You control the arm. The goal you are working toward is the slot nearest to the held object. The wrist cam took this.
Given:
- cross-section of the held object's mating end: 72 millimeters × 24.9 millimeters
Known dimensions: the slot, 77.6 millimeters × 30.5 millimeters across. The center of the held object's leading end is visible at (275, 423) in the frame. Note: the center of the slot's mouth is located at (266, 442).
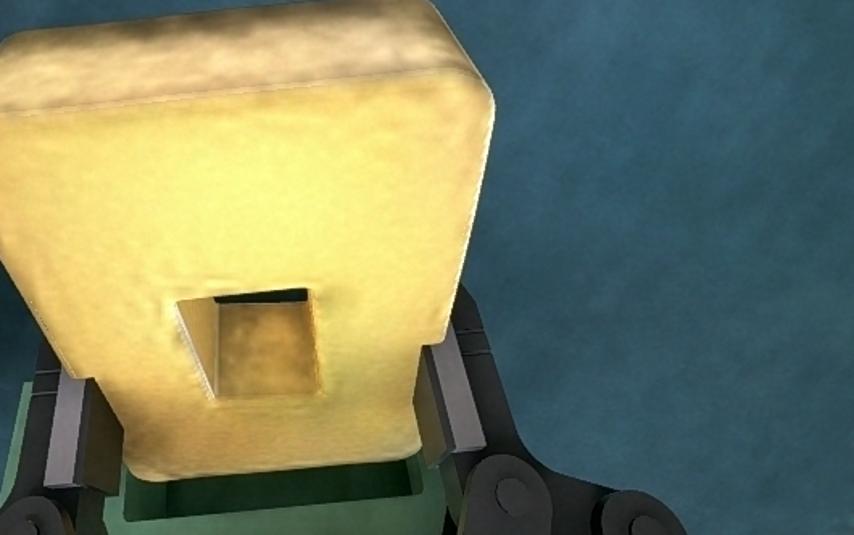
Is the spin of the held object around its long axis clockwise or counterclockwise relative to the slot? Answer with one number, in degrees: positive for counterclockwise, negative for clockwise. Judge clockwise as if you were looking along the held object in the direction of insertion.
+1
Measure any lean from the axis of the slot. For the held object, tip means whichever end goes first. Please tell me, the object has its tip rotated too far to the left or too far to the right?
Too far to the left.
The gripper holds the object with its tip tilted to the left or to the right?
The tip is tilted to the left.
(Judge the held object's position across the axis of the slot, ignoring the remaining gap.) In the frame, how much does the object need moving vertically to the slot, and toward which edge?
4 mm, toward the bottom edge
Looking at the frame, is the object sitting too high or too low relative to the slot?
Too high
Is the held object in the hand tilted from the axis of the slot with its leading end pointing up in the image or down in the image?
down
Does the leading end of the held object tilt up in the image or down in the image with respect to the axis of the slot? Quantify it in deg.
down, 11°
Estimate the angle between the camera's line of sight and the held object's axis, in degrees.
24°
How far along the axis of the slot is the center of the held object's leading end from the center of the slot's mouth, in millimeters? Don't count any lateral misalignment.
Can't tell exactly when looking along the axis: probably 0 to 13 mm. A side view would settle it.
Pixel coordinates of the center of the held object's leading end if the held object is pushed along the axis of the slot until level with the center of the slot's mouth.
(277, 427)
